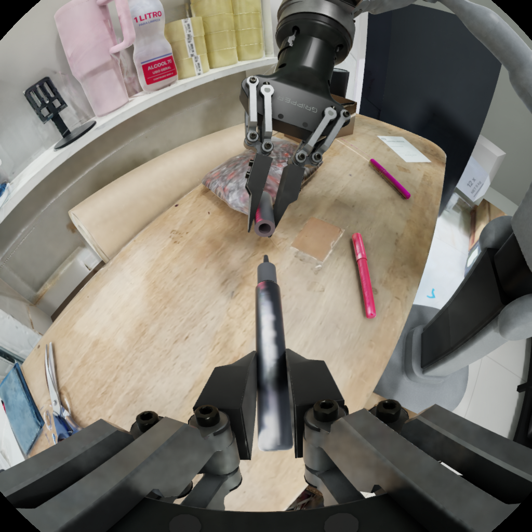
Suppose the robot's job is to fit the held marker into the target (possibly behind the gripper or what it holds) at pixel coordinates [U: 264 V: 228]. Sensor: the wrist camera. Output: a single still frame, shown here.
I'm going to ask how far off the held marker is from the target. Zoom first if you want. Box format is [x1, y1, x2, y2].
[210, 220, 310, 320]
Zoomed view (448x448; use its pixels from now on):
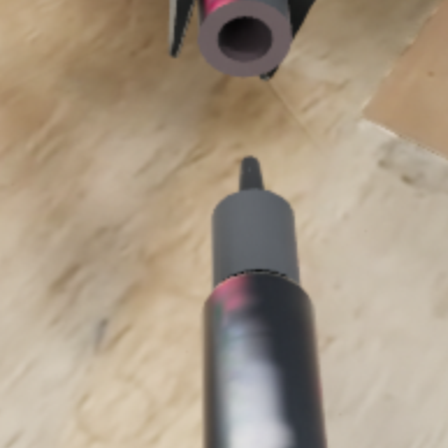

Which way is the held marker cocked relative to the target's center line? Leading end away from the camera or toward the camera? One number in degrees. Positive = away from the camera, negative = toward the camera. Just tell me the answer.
1

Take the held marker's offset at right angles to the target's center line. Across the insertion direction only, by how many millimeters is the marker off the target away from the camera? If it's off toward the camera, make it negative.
+4.5 mm

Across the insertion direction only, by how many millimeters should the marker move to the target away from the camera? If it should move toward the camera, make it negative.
-4.5 mm

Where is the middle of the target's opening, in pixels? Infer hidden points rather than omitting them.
(245, 39)

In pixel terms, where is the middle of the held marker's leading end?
(249, 162)

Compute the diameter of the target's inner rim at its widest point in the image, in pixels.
56 px

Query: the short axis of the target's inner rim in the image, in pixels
45 px

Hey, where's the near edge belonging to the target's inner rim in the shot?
(243, 16)

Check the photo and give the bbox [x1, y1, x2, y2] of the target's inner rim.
[217, 16, 272, 61]

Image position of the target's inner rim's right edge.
(273, 38)

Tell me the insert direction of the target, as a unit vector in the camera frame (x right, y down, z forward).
[-0.04, -0.69, 0.72]

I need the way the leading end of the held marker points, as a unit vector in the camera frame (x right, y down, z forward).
[-0.03, -0.68, 0.73]

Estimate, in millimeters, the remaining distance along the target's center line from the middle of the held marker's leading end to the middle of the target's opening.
25.1 mm

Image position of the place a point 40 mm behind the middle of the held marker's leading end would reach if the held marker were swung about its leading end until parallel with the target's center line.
(261, 379)

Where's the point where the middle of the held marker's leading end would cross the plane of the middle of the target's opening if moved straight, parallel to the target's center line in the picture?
(244, 62)
